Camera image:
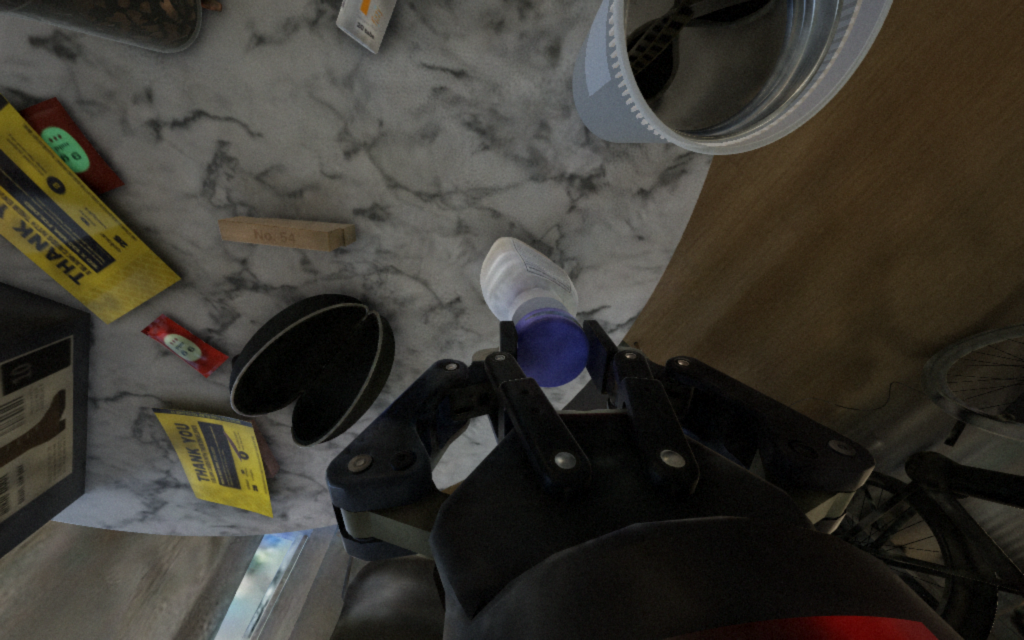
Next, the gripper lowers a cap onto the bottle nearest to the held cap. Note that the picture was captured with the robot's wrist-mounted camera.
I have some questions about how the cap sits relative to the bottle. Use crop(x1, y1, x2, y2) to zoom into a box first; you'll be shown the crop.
crop(480, 270, 600, 390)
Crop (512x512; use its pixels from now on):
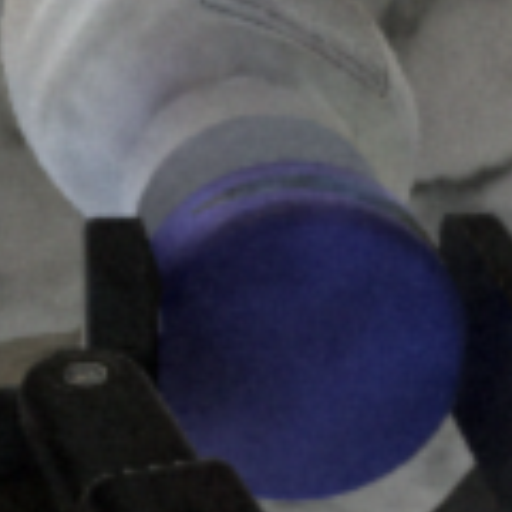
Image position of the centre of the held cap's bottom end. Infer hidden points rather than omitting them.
(285, 306)
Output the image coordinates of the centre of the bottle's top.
(261, 234)
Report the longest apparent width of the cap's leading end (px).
314
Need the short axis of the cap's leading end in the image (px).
279
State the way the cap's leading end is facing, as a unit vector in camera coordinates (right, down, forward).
[-0.06, -0.41, 0.91]
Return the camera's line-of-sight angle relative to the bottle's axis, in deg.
27
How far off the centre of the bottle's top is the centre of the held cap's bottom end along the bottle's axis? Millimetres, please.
18.0 mm
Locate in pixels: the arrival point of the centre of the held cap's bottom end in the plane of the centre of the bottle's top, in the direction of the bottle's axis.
(264, 244)
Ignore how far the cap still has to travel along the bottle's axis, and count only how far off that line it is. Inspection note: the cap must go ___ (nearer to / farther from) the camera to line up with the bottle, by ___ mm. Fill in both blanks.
Nearer to, 1.6 mm
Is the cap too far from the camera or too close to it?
Too far from the camera, by 1.6 mm.
